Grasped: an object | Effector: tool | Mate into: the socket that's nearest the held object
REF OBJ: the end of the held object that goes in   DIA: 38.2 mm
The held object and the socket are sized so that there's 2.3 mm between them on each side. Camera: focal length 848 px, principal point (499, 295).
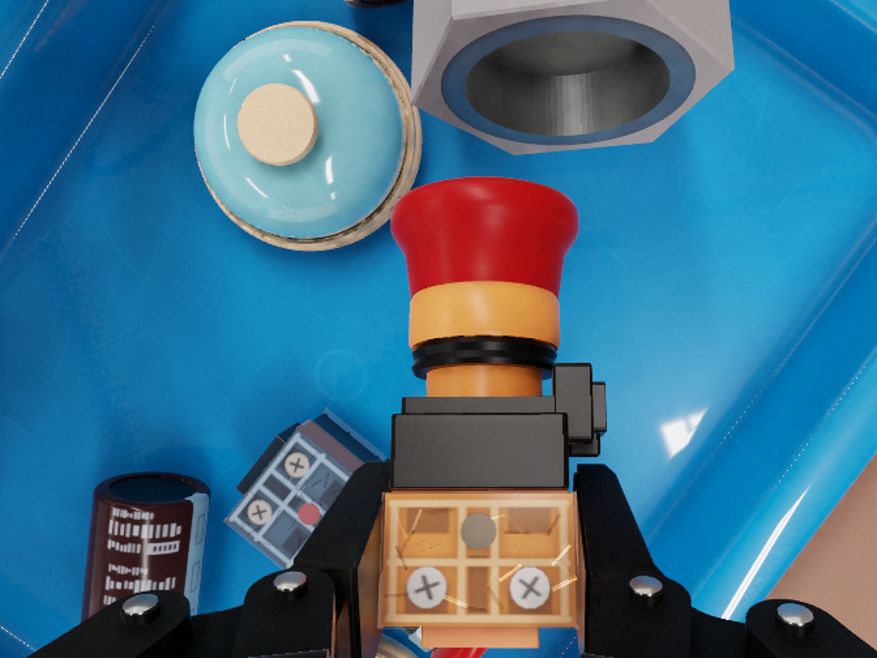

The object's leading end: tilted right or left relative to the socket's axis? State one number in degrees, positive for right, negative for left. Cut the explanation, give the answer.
0

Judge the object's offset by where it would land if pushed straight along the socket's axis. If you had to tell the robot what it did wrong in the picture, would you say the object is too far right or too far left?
I'd say it's too far left.

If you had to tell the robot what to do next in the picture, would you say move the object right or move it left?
I'd say move it right.

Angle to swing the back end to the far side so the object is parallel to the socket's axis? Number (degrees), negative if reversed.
-1

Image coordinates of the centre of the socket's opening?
(566, 89)

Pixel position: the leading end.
(485, 204)

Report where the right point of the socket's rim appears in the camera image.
(669, 87)

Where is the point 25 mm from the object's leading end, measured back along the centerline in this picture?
(484, 323)

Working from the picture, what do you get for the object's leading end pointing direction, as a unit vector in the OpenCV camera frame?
[0.00, -0.97, 0.25]

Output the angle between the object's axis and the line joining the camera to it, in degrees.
69

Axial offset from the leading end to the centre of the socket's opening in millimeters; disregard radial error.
25 mm

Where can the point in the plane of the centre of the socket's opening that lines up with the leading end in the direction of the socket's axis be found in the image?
(485, 94)
